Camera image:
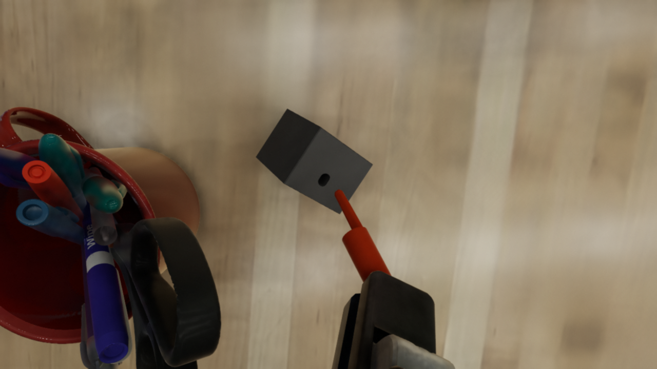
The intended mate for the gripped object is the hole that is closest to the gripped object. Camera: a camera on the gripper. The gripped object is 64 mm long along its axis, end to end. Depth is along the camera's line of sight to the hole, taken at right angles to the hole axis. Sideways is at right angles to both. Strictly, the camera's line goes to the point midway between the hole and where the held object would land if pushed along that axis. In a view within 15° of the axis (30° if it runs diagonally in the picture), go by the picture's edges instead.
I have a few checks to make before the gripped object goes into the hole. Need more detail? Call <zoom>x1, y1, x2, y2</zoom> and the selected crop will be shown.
<zoom>240, 130, 390, 280</zoom>
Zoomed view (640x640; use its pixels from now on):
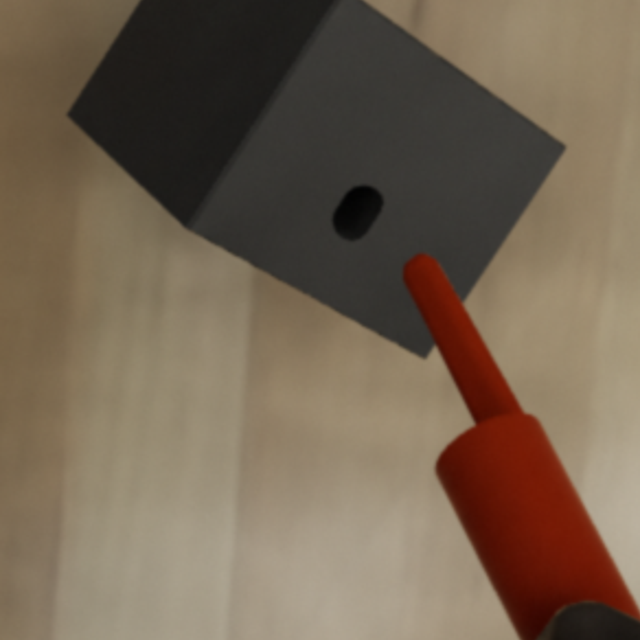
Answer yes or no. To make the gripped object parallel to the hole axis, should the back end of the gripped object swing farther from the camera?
No
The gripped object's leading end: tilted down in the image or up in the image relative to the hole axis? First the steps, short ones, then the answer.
Leading end at (414, 260)
30 mm back along its center line: (558, 531)
If it were straight, that would be at (606, 409)
The difference has a component of 129.4 px down in the image
At about 12.58 px/mm, that's 129.4 / 12.58 = 10.3 mm
Its back end leans asin(10.3 / 30) = 20° that way, so its leading end points up in the image
Answer: Up
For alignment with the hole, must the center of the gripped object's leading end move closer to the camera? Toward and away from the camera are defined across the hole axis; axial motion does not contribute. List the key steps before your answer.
Leading end at (414, 260), hole at (357, 212)
Gap along the axis ≈ 22.0 mm
Pushed straight in, it lands at (308, 178)
Its miss has a component of 59.9 px closer to the camera
Scale that way ≈ 7.91 px/mm
Offset = 59.9 / 7.91 = 7.6 mm
Answer: No
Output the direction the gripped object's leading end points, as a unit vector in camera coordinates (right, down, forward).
[-0.38, -0.72, 0.58]
